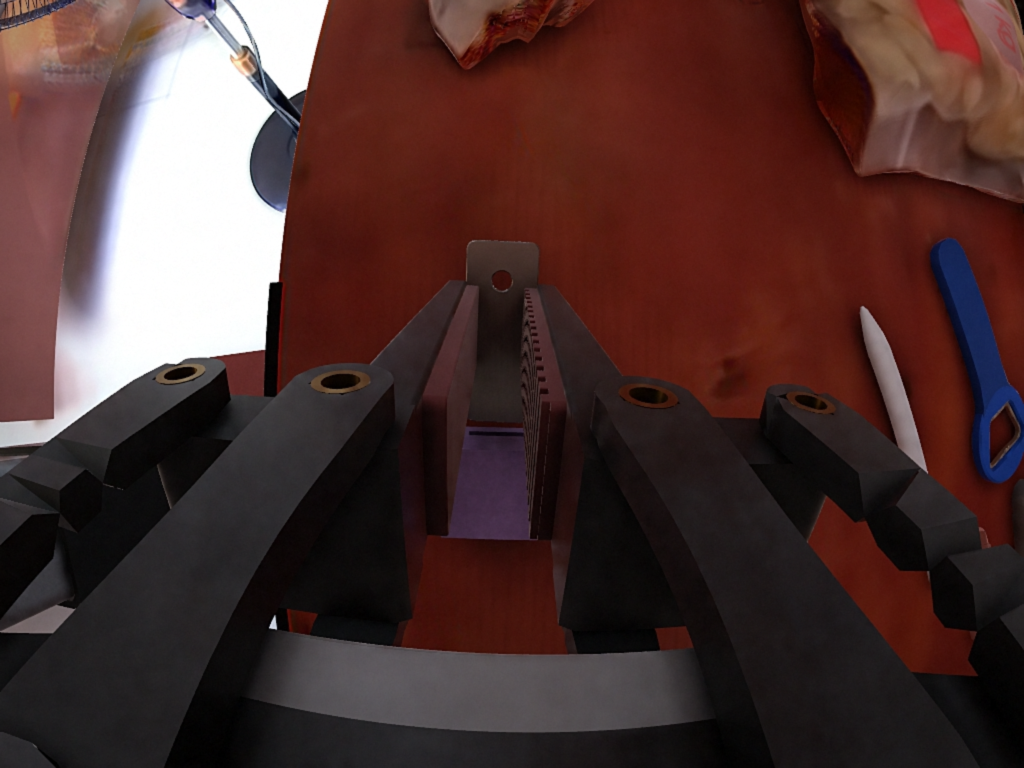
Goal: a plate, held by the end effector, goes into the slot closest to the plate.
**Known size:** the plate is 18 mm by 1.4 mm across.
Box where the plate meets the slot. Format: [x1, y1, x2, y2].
[380, 230, 670, 520]
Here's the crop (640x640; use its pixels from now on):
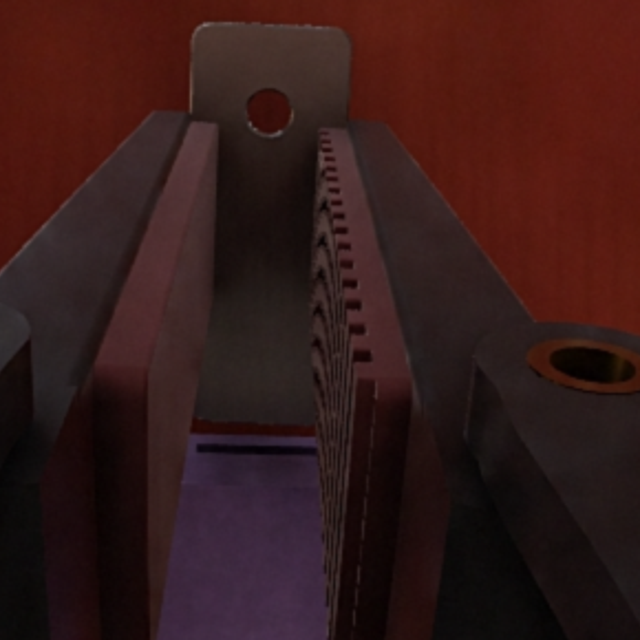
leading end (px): [257, 422]
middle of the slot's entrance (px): [273, 450]
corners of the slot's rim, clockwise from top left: [197, 443], [350, 447], [351, 456], [195, 452]
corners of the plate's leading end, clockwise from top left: [187, 416], [327, 423], [327, 428], [186, 421]
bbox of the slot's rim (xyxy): [195, 443, 351, 456]
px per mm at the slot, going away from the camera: 3.3
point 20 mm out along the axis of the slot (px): [277, 295]
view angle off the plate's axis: 66.7 deg
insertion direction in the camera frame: [-0.03, 0.95, 0.32]
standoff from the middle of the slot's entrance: 3.8 mm
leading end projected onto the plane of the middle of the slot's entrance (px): [256, 450]
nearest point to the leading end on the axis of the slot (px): [274, 422]
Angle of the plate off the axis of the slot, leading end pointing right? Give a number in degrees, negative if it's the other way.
-0.9
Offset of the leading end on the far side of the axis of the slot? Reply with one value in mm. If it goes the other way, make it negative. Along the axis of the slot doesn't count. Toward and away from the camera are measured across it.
-0.2
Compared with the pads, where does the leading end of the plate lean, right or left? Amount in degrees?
right, 0.4 deg
